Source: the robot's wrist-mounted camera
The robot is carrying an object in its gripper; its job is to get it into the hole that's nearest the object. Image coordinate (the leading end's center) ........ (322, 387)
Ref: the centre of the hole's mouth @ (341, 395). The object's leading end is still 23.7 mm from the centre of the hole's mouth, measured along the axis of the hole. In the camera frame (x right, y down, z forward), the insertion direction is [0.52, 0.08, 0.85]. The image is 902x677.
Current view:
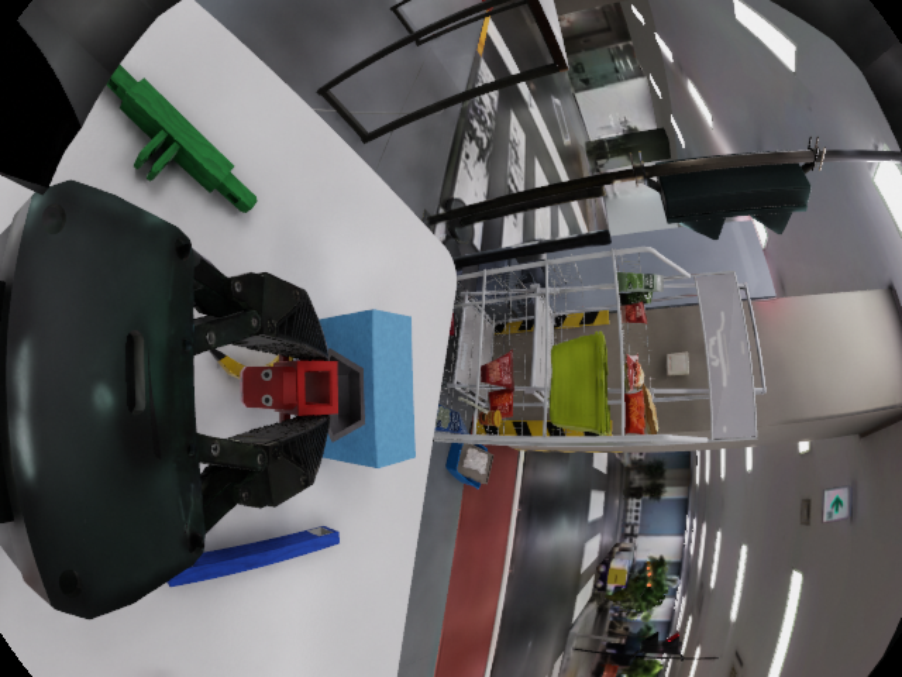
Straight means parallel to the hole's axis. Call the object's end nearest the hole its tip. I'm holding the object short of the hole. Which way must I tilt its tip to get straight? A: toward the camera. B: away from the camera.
B

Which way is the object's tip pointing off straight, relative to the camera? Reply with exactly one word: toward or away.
toward

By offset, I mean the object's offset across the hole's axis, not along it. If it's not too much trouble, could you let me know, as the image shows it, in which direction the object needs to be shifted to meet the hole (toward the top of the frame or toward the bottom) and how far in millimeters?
Toward the bottom of the frame, 6 mm

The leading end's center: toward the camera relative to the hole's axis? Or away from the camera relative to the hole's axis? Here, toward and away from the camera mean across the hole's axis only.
toward

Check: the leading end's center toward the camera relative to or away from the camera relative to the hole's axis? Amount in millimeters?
toward, 11 mm

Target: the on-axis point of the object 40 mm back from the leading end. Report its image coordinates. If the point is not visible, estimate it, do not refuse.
(257, 387)

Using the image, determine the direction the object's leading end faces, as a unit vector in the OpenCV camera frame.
[0.66, 0.06, 0.75]

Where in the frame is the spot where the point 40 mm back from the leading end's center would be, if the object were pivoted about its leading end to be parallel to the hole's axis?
(262, 388)

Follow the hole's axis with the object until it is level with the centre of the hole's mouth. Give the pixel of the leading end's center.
(352, 386)
